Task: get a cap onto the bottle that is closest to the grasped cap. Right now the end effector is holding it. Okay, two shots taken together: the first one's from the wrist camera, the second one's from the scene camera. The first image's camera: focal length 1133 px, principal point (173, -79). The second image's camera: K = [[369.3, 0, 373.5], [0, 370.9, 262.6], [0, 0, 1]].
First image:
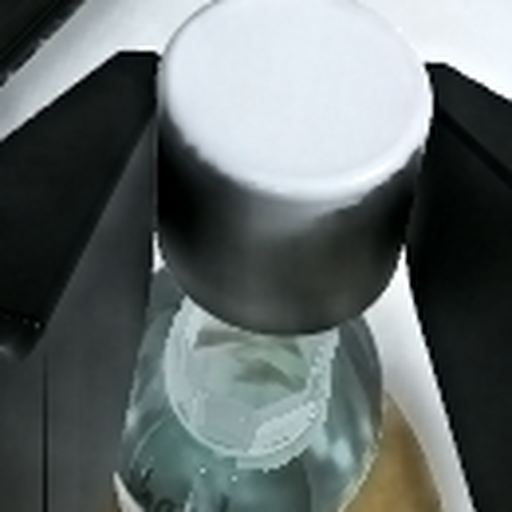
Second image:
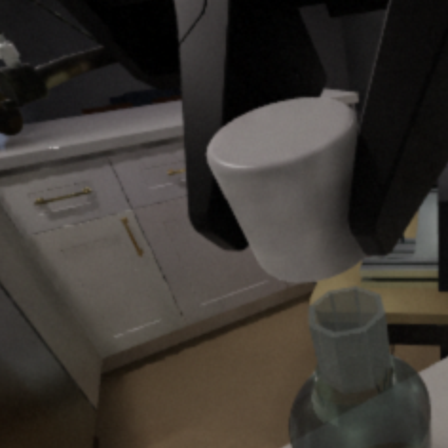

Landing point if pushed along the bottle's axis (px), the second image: (335, 323)
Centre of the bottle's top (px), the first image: (255, 333)
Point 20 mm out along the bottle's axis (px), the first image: (268, 277)
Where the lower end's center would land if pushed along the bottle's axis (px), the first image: (263, 289)
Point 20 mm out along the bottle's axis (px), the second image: (331, 229)
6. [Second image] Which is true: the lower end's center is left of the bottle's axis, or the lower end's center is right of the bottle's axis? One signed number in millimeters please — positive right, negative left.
-2.8
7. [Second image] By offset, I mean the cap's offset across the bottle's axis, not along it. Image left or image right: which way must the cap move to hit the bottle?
Image right
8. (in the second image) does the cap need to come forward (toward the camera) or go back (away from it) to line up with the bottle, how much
back, 3.9 mm
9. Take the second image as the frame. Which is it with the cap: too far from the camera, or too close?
Too close to the camera, 3.9 mm.
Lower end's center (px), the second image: (317, 236)
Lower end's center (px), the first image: (277, 223)
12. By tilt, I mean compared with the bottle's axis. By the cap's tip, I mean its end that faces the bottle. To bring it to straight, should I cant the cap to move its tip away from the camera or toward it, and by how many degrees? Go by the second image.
Tip toward the camera, 12.9°
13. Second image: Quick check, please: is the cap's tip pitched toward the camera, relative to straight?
No
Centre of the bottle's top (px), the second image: (345, 309)
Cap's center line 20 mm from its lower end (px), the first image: (293, 84)
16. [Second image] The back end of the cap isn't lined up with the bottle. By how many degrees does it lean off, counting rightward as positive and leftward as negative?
-5.9°
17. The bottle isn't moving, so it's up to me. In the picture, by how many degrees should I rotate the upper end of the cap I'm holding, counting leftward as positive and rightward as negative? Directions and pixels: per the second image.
-5.9°
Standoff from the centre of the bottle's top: 20.8 mm
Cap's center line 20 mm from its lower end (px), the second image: (282, 135)
